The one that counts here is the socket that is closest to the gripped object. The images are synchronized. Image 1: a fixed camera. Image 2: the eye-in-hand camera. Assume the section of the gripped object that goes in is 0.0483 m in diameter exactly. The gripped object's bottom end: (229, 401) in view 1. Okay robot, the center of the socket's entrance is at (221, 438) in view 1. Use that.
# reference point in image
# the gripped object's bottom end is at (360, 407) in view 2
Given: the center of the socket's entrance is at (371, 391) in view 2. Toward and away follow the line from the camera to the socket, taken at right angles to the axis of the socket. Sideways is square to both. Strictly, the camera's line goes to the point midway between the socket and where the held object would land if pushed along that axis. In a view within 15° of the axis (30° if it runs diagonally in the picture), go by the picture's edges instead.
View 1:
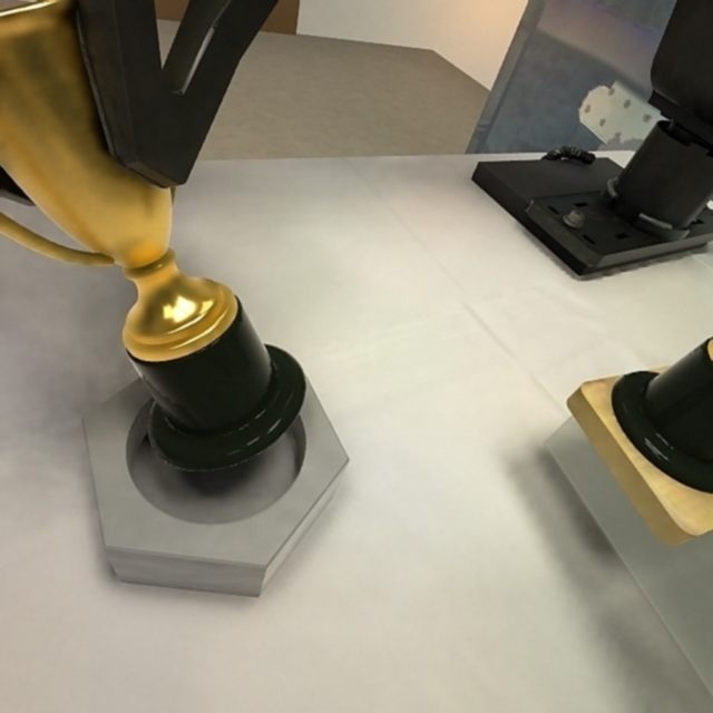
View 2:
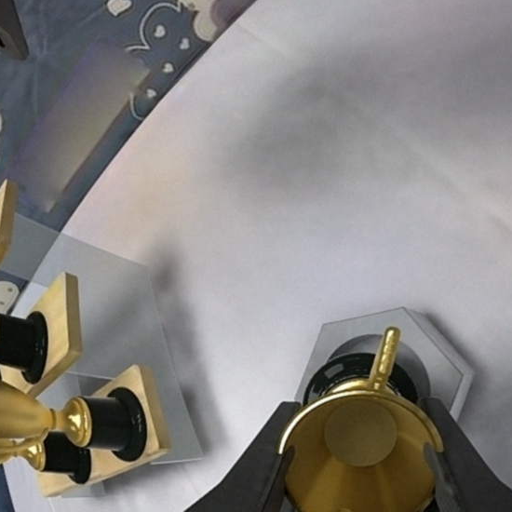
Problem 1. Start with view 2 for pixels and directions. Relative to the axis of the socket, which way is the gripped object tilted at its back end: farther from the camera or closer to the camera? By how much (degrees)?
Closer, 24 degrees
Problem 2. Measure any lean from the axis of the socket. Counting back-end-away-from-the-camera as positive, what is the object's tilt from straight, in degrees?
-24 degrees
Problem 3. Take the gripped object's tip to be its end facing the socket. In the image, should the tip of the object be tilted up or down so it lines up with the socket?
down
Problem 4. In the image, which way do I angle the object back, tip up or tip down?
Tip down
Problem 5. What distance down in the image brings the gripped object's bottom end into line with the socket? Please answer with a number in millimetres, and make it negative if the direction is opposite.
-6
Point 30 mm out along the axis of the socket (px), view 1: (222, 380)
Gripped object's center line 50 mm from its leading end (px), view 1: (146, 258)
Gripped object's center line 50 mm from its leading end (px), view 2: (360, 427)
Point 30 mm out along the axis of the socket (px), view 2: (339, 396)
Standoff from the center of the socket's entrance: 11 mm
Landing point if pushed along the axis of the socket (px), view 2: (371, 404)
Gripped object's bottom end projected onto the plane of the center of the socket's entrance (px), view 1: (228, 422)
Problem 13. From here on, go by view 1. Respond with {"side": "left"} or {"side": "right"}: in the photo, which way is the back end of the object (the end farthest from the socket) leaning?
{"side": "left"}
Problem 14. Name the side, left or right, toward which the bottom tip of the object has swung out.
right
